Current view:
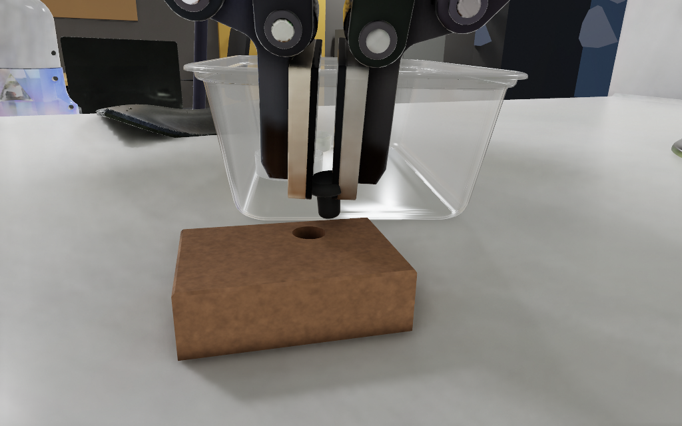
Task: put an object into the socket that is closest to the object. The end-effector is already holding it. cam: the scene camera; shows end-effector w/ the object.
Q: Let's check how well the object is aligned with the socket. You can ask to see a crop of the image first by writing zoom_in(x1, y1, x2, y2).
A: zoom_in(260, 150, 380, 270)
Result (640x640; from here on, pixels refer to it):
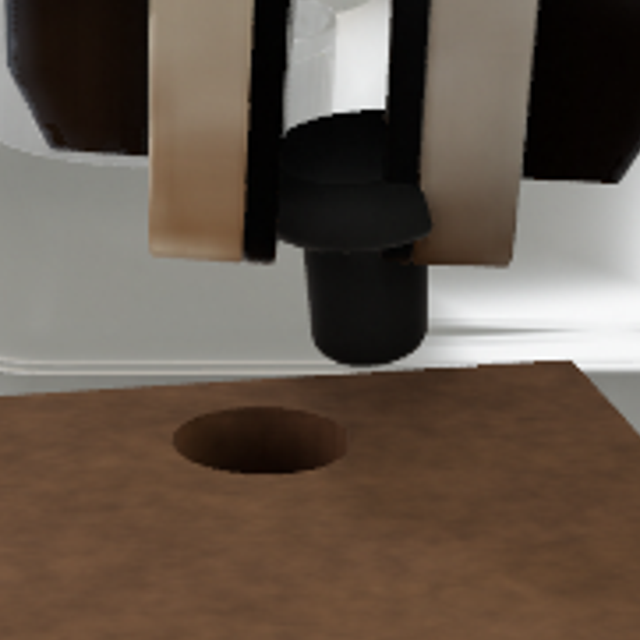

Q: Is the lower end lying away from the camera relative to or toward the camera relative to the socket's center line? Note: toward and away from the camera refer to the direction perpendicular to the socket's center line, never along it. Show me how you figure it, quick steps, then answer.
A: Lower end at (370, 344), socket at (263, 439)
Gap along the axis ≈ 2.6 mm
Pushed straight in, it lands at (370, 392)
Its miss has a component of 48.5 px away from the camera
Scale that way ≈ 7.19 px/mm
Offset = 48.5 / 7.19 = 6.7 mm
Answer: Away

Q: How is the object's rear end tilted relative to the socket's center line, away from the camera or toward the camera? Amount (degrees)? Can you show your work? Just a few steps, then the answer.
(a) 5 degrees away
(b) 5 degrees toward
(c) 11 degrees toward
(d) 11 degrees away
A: If it were straight, the object would be seen about 71° from end-on
It's seen about 60° from end-on
Its rear end leans 71 - 60 = 11° toward the camera, so its lower end points away from the camera
Answer: c

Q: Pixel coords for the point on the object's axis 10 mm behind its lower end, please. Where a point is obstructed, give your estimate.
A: (359, 168)

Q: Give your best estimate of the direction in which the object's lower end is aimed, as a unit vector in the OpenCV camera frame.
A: [0.04, 0.87, 0.49]

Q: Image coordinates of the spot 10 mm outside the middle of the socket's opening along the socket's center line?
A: (264, 243)
